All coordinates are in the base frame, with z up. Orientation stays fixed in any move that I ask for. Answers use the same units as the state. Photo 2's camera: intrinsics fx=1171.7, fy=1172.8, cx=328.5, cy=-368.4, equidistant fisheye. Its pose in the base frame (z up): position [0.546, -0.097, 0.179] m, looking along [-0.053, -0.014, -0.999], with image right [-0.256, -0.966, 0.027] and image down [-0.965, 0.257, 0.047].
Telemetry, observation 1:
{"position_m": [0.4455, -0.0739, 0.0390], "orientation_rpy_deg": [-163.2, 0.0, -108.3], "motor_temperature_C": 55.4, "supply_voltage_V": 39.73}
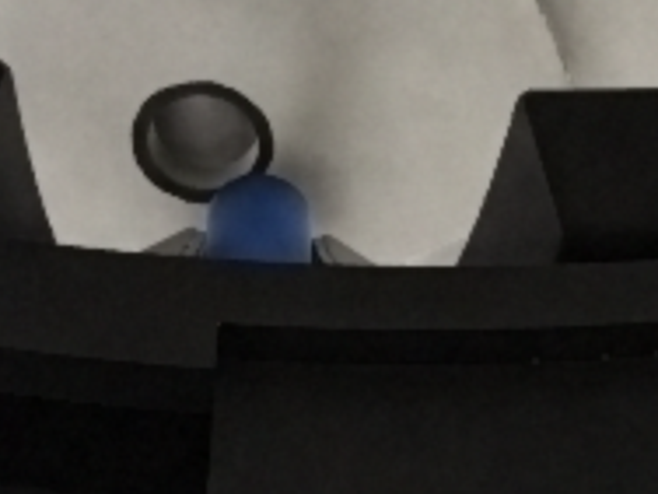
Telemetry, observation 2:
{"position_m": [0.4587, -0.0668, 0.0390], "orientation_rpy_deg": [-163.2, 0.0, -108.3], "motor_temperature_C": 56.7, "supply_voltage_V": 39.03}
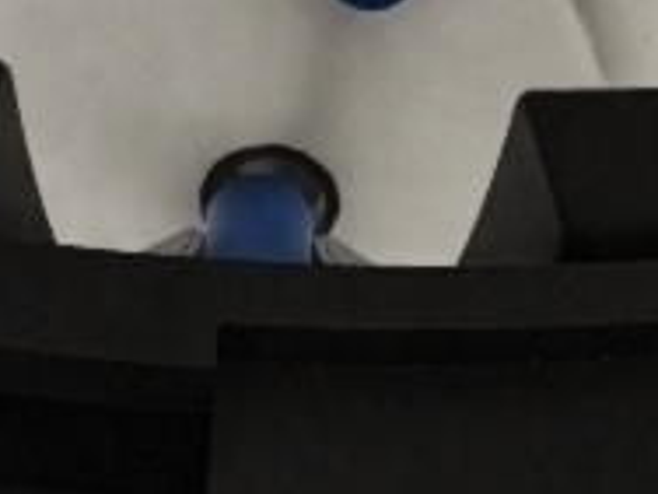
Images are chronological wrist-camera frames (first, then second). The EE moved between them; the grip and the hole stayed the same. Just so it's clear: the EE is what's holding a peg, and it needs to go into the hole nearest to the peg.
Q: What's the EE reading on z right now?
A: 0.0390
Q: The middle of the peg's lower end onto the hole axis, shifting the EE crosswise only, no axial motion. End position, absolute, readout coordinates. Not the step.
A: [0.4584, -0.0684, 0.0390]
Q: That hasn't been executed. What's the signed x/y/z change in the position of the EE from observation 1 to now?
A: [0.0132, 0.0071, 0.0000]
